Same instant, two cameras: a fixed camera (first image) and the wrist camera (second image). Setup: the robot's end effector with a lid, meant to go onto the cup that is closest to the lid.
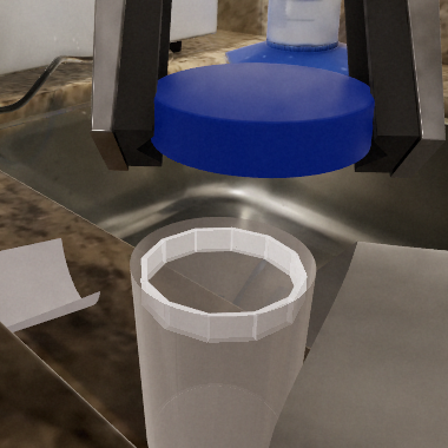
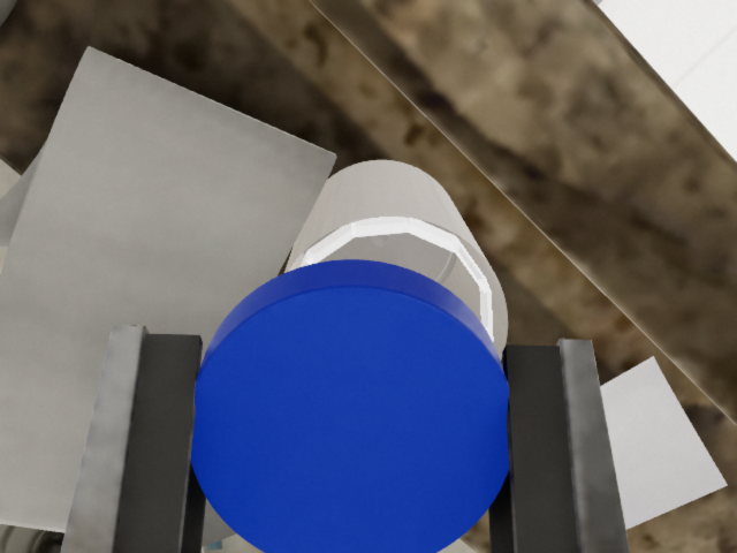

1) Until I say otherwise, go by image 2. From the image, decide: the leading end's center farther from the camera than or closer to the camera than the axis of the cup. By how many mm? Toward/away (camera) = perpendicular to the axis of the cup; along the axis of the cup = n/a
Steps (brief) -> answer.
Image 2: leading end at [351, 404], cup at [389, 325]
Image 1: leading end at [258, 134], cup at [221, 266]
Let g be the gap along the axis, d the offset away from image 2's camera, and s the offset to the right in image 2
s ≈ -6.9 mm
In image 2 it looks 11.0 mm out along the axis: 0.41 g + 0.91 d + 0.05 s = 11.0
In image 1 it looks 27.9 mm out along the axis: 0.85 g + 0.53 d - 0.05 s = 27.9
Solving: g = 34.3 mm, d = -3.0 mm
Final answer: Closer, 3.0 mm

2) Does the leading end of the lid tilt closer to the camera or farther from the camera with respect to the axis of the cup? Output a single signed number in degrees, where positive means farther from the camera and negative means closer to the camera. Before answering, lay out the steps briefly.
If it were straight, the lid would be seen about 29° from end-on
It's seen about 29° from end-on
Its tail end leans 29 - 29 = 0°
Final answer: 0

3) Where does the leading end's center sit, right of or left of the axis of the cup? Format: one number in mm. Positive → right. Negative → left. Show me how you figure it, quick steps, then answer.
Leading end at [351, 404], cup at [389, 325]
Gap along the axis ≈ 34.4 mm
Pushed straight on, it lands at [351, 313]
Its miss has a component of 37.2 px left
Scale that way ≈ 5.37 px/mm
Offset = 37.2 / 5.37 = 6.9 mm
Final answer: -6.9
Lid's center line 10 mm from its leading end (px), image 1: [260, 88]
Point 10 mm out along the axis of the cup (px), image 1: [222, 229]
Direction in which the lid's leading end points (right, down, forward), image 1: [0.01, 0.92, 0.39]
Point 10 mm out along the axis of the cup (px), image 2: [391, 348]
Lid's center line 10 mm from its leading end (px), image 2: [351, 439]
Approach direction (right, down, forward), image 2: [-0.02, -0.35, 0.94]
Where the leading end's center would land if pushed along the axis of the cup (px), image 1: [252, 272]

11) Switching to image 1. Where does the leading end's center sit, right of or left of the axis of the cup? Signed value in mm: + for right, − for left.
7.2
